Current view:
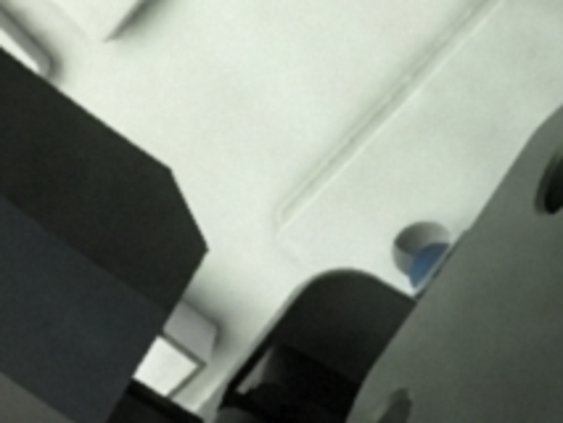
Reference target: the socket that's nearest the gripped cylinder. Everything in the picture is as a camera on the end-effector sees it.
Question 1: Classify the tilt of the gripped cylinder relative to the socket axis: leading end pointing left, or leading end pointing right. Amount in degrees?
14° left
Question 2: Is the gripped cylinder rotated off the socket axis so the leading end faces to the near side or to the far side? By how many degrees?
18° to the far side
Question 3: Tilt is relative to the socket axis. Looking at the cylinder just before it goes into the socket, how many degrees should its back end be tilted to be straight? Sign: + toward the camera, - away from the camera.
-18°
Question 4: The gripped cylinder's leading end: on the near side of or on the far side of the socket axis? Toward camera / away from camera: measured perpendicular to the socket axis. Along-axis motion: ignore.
Far side
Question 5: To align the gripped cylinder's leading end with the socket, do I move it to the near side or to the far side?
Near side
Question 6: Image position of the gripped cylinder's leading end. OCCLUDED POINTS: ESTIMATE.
(439, 273)
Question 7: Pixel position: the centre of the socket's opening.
(425, 251)
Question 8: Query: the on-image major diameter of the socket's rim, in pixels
66
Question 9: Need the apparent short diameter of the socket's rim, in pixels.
57
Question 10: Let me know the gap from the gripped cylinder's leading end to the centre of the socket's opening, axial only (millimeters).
5.8
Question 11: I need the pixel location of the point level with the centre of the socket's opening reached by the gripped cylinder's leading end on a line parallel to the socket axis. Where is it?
(437, 262)
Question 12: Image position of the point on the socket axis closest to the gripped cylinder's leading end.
(427, 261)
